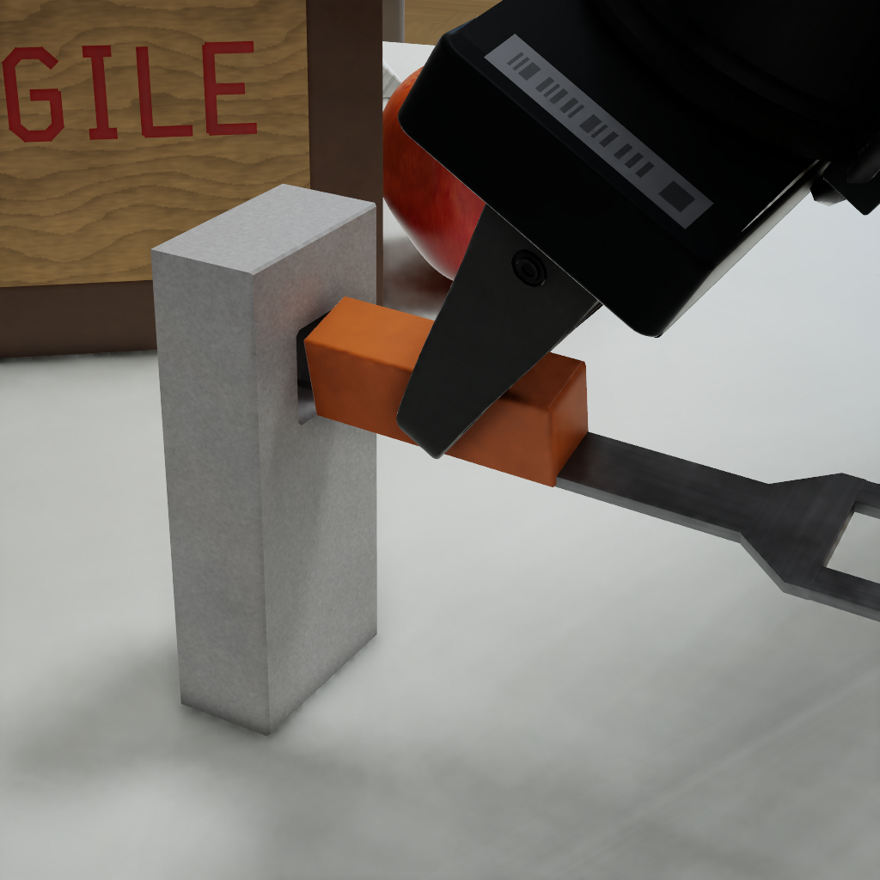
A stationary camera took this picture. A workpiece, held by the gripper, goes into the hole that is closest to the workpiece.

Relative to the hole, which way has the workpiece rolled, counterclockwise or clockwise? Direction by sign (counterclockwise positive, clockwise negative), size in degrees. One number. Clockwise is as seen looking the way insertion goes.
+15

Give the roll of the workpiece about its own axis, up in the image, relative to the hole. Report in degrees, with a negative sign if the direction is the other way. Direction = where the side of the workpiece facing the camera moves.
-15

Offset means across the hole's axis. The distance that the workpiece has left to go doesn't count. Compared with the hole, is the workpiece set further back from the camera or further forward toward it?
Further forward

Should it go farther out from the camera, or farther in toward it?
Farther out from the camera, 1.9 mm.

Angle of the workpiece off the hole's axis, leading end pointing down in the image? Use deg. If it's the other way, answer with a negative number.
-1

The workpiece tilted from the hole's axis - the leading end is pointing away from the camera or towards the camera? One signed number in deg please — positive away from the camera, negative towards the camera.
-1

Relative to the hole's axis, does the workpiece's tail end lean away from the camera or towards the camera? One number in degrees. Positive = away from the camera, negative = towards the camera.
+1

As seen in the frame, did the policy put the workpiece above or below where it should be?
Above

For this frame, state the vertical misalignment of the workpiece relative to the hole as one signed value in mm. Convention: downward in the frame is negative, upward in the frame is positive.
+2.2 mm

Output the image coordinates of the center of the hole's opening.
[320, 365]

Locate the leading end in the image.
[328, 355]

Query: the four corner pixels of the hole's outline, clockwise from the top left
[296, 332], [342, 303], [343, 395], [298, 427]

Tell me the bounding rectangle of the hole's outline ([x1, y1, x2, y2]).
[296, 303, 343, 427]

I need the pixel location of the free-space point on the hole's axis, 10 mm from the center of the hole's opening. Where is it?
[363, 376]

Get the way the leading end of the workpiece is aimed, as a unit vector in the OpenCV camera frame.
[-0.87, -0.27, 0.41]

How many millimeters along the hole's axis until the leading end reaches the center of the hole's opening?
2.3 mm

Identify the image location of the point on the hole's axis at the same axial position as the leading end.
[330, 367]

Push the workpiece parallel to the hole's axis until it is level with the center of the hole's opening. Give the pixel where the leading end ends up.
[318, 352]

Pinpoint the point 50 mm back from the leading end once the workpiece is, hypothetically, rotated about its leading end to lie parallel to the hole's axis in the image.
[556, 413]
